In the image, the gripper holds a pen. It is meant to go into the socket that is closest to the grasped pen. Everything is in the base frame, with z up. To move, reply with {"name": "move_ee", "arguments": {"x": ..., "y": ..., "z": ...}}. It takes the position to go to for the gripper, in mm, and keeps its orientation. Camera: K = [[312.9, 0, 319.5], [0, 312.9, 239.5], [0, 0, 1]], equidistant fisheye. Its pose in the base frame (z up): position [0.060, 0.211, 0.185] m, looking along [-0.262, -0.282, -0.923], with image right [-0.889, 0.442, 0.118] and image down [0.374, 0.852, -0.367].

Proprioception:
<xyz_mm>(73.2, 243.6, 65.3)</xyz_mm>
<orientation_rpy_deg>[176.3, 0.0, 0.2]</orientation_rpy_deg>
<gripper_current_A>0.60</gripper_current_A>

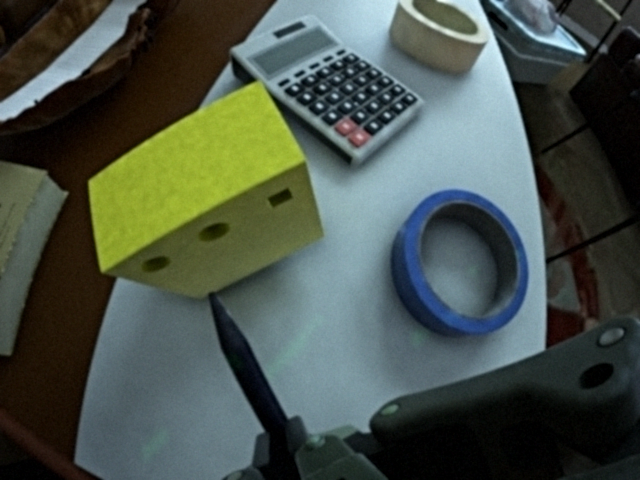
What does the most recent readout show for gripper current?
0.60 A
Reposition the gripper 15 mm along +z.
{"name": "move_ee", "arguments": {"x": 73.2, "y": 243.6, "z": 80.3}}
